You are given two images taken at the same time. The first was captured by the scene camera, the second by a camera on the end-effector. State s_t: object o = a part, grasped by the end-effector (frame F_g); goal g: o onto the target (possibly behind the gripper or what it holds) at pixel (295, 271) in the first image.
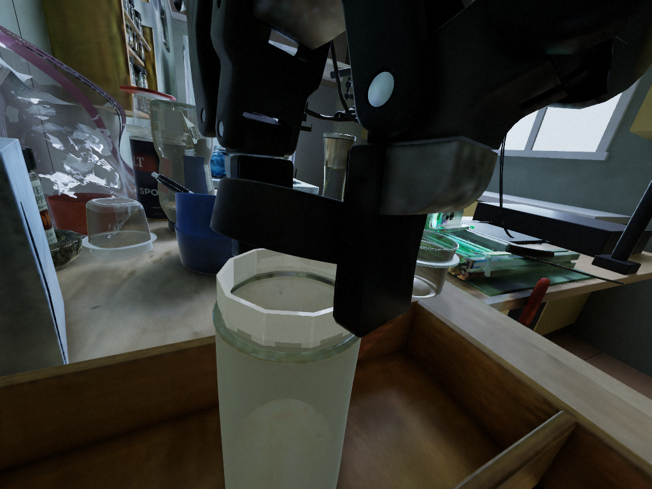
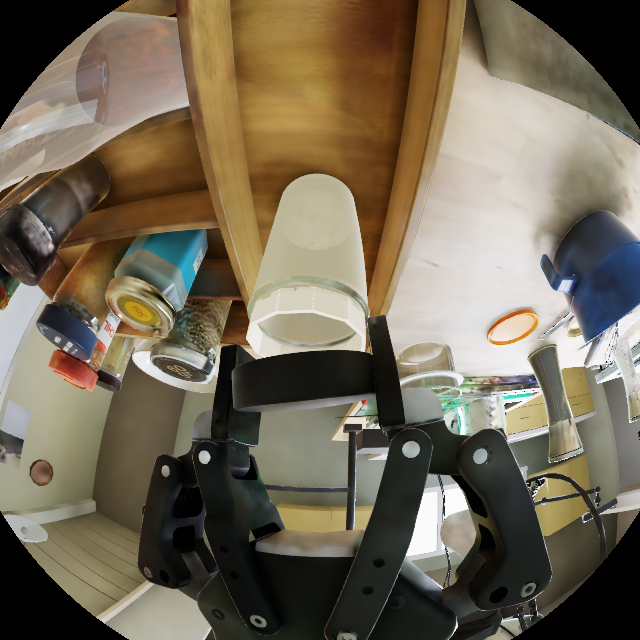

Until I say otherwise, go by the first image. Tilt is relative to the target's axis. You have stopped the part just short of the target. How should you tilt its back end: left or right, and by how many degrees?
Left, 8°
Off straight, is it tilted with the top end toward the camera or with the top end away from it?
Top away
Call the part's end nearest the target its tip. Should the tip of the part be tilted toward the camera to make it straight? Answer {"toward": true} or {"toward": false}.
{"toward": false}
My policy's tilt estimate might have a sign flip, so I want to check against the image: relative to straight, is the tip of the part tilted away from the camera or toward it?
The tip is tilted toward the camera.
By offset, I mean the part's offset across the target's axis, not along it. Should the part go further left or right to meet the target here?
left
